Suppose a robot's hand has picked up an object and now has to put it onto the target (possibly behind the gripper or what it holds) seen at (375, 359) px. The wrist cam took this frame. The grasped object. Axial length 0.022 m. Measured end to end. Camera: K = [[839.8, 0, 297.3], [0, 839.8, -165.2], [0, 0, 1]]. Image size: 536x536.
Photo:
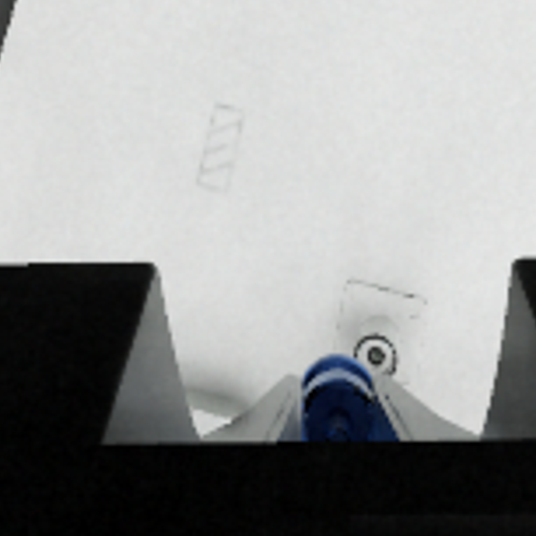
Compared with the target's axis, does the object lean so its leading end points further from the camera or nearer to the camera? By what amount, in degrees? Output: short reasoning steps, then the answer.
If it were straight, the object would be seen about 18° from end-on
It's seen about 14° from end-on
Its rear end leans 18 - 14 = 4° nearer to the camera, so its leading end points further from the camera
So: 4° further

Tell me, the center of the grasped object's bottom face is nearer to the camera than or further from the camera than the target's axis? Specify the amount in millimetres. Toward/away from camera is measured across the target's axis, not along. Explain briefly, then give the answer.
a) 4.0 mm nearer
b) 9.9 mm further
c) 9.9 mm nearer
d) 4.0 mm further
Leading end at [337, 399], target at [375, 359]
Gap along the axis ≈ 14.2 mm
Pushed straight on, it lands at [344, 373]
Its miss has a component of 23.2 px further from the camera
Scale that way ≈ 5.83 px/mm
Offset = 23.2 / 5.83 = 4.0 mm
So: d

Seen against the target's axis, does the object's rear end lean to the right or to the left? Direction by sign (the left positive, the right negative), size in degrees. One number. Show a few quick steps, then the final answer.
Leading end at [337, 399]
20 mm back along its center line: [338, 438]
If it were straight, that would be at [324, 446]
The difference has a component of 12.4 px to the right
At about 6.77 px/mm, that's 12.4 / 6.77 = 1.8 mm
Its rear end leans asin(1.8 / 20) = 5° that way, so its leading end points to the left
So: -5

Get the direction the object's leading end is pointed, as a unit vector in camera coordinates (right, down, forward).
[0.04, 0.33, 0.94]

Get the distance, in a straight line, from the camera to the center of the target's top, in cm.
18.9 cm

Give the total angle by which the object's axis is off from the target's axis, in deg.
7
